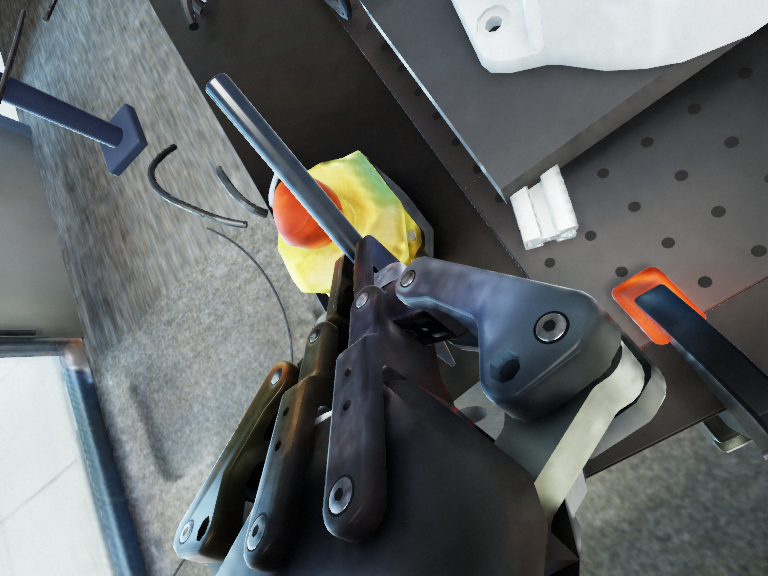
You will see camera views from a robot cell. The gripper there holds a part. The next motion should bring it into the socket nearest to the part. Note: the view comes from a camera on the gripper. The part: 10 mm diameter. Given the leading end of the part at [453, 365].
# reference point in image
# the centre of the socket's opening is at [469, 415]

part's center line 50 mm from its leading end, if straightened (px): [423, 251]
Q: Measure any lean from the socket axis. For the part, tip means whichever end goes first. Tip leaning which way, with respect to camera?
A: Away from the camera.
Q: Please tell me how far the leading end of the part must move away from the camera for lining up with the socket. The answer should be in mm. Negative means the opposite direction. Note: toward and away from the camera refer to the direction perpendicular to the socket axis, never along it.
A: -5.6
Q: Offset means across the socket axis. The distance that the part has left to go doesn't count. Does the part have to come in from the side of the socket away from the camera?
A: Yes
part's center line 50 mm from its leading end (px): [378, 275]
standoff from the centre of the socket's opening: 20.4 mm
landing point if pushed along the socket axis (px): [466, 409]
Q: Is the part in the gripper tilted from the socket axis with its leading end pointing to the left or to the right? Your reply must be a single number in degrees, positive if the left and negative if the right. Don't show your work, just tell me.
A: -23.3
